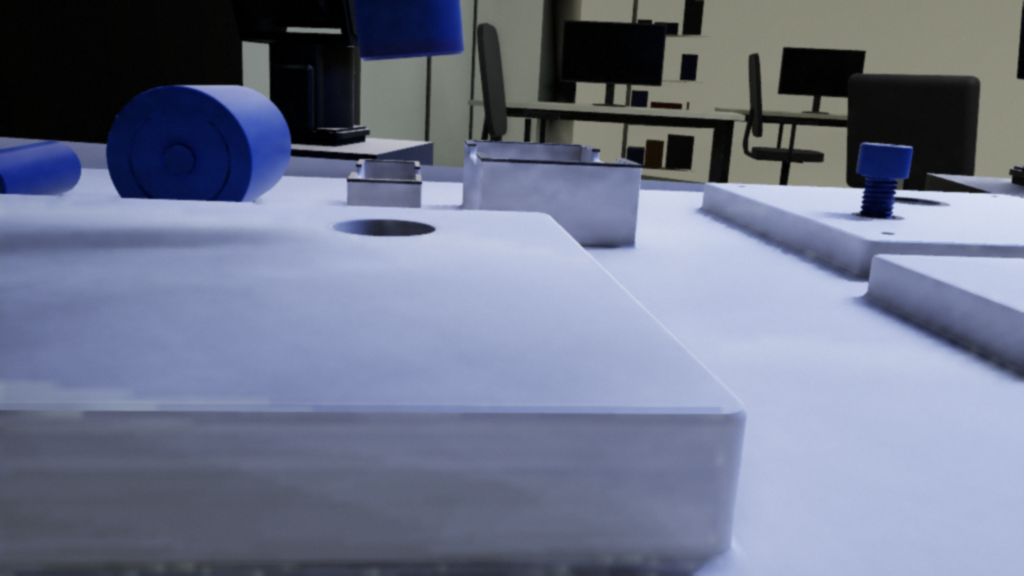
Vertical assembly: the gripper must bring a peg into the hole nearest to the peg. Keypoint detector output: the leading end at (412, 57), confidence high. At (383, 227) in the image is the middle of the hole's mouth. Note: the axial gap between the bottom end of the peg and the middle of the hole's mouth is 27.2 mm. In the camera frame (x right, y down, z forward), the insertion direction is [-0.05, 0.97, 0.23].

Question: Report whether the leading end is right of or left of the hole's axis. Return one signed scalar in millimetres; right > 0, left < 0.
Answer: 4
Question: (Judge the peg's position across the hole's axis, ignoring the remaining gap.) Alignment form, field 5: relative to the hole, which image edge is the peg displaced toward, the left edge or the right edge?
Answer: Right edge
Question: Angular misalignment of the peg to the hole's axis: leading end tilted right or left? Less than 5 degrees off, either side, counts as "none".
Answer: Right
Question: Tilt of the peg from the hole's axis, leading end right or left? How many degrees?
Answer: Right, 7 degrees
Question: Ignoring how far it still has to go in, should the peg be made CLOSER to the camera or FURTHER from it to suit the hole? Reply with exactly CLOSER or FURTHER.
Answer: FURTHER
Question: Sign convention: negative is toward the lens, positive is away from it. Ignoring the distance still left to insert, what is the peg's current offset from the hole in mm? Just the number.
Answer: -4
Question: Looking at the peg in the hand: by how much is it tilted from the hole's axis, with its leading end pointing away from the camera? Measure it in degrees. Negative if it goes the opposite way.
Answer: 1
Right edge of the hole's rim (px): (435, 228)
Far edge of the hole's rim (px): (384, 219)
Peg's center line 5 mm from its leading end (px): (409, 23)
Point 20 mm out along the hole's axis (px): (386, 103)
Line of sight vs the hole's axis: 80 degrees
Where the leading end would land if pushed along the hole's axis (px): (408, 231)
